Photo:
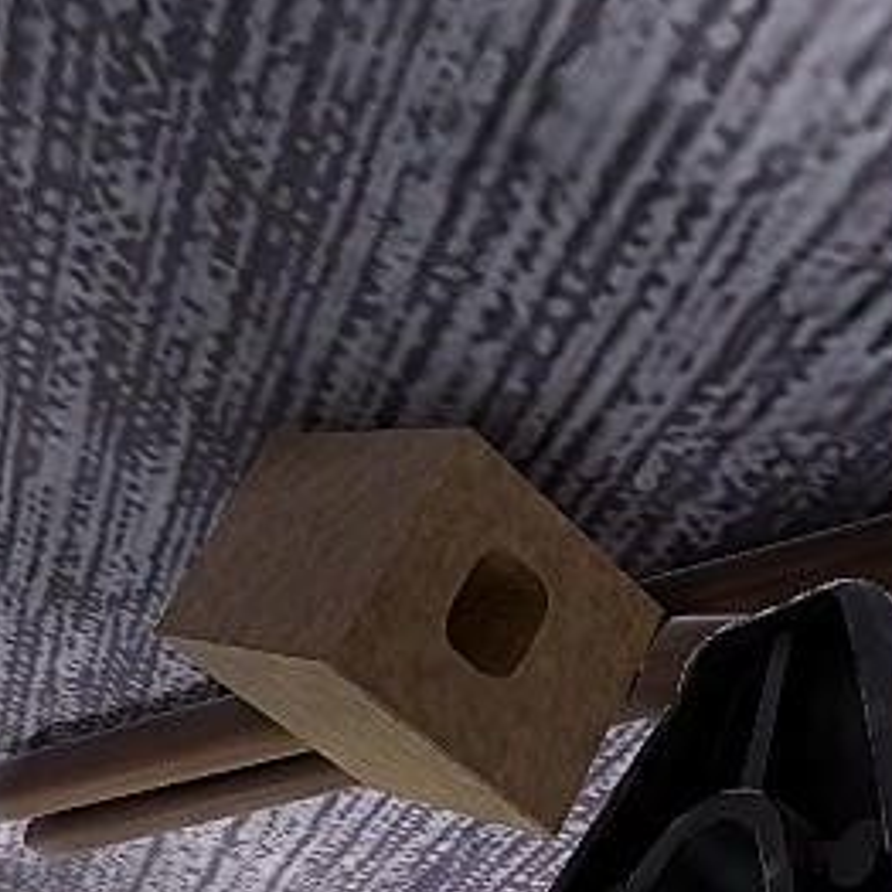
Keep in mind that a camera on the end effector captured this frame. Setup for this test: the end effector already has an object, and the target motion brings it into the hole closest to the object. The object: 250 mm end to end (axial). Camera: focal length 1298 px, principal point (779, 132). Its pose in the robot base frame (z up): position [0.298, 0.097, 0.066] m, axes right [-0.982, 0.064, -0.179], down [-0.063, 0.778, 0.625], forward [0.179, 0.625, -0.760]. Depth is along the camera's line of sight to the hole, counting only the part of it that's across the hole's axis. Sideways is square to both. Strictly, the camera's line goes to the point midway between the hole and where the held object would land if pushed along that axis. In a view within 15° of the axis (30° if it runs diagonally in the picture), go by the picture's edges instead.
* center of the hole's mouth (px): (498, 612)
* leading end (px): (679, 680)
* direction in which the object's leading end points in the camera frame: [-0.66, 0.27, 0.71]
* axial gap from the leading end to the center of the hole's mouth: 2.09 cm
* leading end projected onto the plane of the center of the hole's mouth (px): (488, 653)
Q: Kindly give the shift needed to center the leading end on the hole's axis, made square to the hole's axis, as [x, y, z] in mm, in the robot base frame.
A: [-0.1, -1.2, -2.8]
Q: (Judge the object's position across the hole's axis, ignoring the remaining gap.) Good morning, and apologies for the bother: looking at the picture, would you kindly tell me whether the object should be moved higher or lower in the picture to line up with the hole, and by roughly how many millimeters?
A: Higher, by 3.0 mm
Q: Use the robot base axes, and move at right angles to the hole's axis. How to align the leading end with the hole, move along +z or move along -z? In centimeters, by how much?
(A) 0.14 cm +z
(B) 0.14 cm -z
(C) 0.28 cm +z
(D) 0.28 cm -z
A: D
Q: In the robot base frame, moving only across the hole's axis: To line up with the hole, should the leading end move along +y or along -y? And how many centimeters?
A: 0.12 cm -y
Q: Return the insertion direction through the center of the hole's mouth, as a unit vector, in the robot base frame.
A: [0.85, 0.48, -0.24]
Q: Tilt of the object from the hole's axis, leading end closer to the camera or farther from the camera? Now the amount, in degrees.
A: 8.6 deg farther
